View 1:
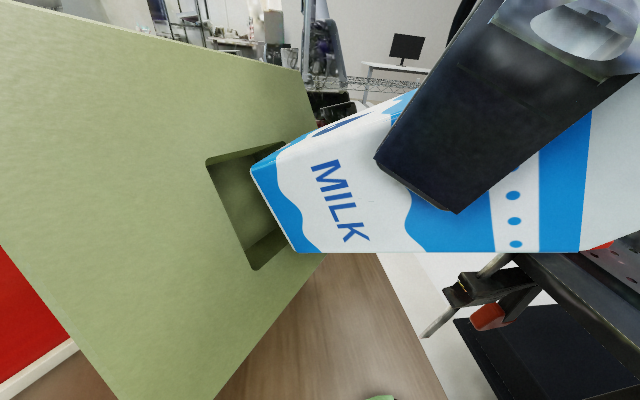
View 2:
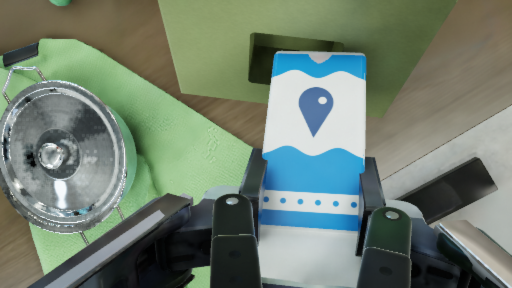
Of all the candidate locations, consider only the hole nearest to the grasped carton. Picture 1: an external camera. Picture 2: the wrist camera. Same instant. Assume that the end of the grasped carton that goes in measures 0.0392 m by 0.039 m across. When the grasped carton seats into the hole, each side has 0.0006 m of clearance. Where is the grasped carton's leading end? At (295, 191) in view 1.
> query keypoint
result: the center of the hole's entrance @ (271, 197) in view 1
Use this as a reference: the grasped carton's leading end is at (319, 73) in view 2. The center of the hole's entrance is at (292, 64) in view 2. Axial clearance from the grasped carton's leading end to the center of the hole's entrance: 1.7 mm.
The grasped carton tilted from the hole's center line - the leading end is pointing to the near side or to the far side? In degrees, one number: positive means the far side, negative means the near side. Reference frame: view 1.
-1
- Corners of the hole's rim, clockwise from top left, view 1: (200, 158), (285, 140), (314, 220), (254, 273)
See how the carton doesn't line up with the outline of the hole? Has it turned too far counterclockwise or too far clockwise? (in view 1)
counterclockwise
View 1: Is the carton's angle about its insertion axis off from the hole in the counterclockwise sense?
Yes.
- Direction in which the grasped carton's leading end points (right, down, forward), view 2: [0.11, -0.91, 0.39]
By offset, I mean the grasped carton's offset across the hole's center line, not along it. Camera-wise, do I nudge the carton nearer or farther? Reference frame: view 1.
nearer
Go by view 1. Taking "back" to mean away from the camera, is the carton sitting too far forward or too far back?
too far back
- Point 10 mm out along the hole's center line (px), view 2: (290, 83)
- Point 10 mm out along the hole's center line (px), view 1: (290, 193)
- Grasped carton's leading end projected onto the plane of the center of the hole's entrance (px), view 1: (292, 191)
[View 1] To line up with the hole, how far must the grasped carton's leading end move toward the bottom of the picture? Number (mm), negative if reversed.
0.4
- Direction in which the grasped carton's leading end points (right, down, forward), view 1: [-0.83, 0.14, 0.54]
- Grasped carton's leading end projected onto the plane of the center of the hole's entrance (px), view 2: (319, 70)
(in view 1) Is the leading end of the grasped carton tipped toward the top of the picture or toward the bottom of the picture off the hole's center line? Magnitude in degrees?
0 deg
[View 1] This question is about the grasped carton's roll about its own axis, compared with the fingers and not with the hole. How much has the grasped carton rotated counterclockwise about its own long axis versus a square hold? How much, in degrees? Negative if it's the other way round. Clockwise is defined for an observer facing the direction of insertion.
4
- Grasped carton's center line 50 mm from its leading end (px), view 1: (419, 164)
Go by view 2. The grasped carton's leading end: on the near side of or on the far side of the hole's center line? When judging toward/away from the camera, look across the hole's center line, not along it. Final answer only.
Far side
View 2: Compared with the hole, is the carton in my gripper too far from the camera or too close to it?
It's too far from the camera.
